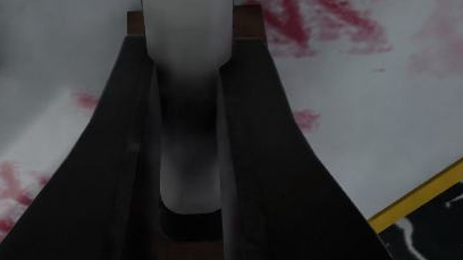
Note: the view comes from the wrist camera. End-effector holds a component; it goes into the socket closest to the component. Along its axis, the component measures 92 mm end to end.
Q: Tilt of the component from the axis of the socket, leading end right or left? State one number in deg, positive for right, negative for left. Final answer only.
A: 0
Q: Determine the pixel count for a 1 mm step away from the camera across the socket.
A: 4.0
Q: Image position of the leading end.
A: (195, 193)
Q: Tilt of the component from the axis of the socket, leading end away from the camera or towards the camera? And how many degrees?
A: away, 12 degrees
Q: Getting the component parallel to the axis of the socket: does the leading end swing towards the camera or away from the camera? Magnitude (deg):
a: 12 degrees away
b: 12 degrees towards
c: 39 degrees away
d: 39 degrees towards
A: b
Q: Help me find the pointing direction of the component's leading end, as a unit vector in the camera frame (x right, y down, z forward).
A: [0.04, 0.54, 0.84]
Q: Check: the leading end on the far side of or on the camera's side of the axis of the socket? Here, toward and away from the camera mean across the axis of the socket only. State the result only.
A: far side
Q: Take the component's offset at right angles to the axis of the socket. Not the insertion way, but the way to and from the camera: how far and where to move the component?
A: 5.3 mm closer to the camera
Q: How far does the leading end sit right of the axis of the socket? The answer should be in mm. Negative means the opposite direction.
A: -0.2
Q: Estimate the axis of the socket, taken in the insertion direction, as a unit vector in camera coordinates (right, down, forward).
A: [0.04, 0.71, 0.71]
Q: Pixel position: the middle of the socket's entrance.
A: (197, 218)
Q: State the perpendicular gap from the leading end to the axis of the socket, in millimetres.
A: 5.3 mm
